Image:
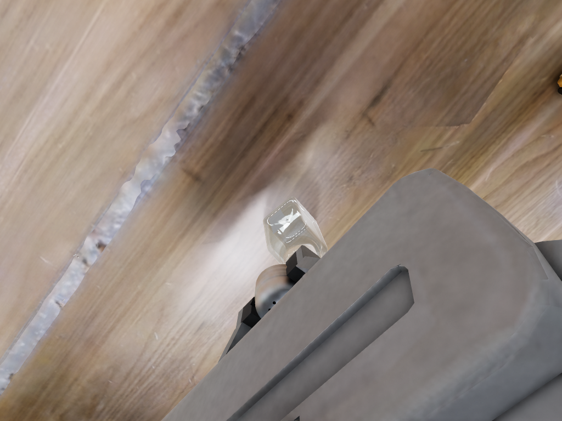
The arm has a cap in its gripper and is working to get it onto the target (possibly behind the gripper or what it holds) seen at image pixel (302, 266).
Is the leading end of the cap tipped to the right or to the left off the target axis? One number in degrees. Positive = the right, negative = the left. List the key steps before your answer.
Leading end at (281, 286)
10 mm back along its center line: (282, 297)
If it were straight, that would be at (283, 296)
The difference has a component of 1.1 px to the left
At about 1.7 px/mm, that's 1.1 / 1.7 = 0.6 mm
Its rear end leans asin(0.6 / 10) = 3° that way, so its leading end points to the right
Final answer: 3
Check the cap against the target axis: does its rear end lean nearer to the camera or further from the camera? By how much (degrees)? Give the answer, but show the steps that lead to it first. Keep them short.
If it were straight, the cap would be seen about 32° from end-on
It's seen about 36° from end-on
Its rear end leans 36 - 32 = 4° further from the camera, so its leading end points nearer to the camera
Final answer: Further, 4 degrees
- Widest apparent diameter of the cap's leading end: 53 px
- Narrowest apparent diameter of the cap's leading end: 44 px
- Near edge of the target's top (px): (299, 247)
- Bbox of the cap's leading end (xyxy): [255, 264, 308, 308]
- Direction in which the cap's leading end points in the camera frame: [-0.02, -0.36, 0.93]
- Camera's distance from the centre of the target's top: 21.4 cm
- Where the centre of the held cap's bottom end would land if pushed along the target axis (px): (279, 268)
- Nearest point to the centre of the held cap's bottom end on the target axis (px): (308, 284)
